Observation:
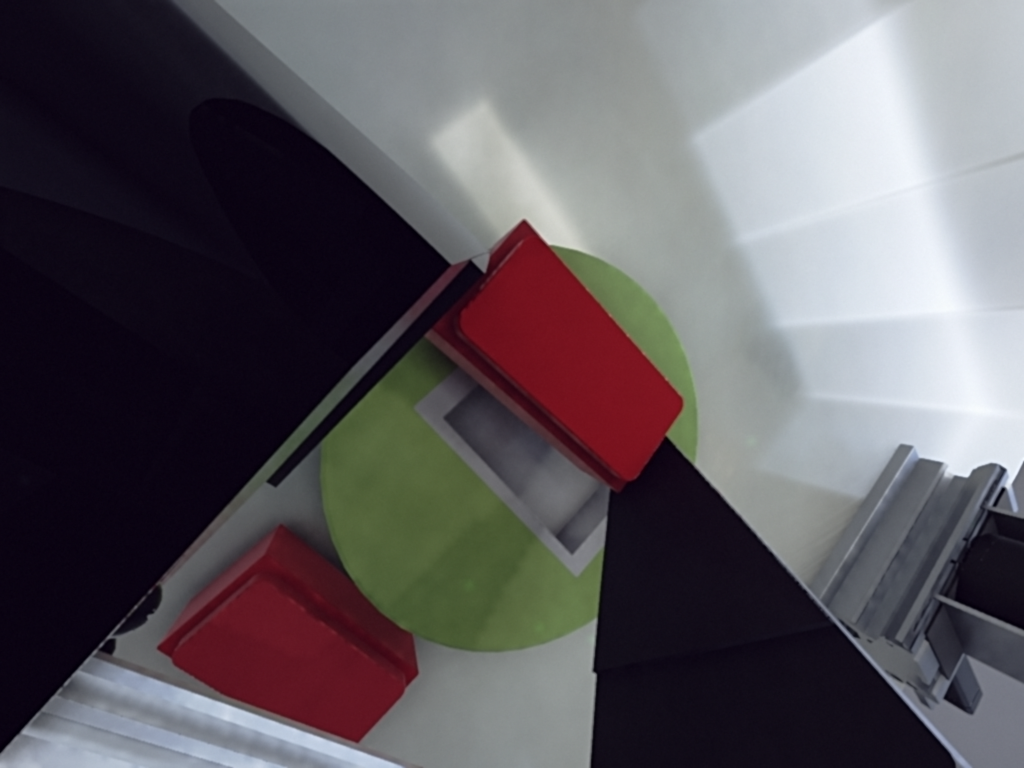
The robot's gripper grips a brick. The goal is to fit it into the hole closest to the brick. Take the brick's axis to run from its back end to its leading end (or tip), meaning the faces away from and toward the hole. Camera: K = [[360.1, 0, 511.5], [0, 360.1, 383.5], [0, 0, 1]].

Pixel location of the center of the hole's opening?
(549, 454)

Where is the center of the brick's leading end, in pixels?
(541, 365)

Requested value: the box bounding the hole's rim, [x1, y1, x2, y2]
[442, 340, 634, 556]

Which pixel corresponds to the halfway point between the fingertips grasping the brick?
(561, 350)

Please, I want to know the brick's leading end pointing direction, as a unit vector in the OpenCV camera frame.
[-0.36, -0.09, 0.93]

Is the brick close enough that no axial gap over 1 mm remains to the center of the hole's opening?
no

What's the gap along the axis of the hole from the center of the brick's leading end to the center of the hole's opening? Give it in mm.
4 mm

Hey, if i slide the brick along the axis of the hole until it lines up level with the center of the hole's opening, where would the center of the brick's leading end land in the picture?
(534, 364)

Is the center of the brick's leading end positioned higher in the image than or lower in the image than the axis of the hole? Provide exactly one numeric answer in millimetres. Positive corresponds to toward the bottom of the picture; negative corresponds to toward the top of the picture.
-25

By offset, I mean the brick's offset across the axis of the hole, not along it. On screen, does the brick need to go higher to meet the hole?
No

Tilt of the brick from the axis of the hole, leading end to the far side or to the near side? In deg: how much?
far side, 1°

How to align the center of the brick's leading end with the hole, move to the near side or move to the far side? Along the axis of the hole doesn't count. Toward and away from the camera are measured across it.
far side

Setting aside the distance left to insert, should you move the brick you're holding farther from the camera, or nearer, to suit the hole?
Farther

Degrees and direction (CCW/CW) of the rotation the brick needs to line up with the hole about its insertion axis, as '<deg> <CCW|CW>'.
8 CW
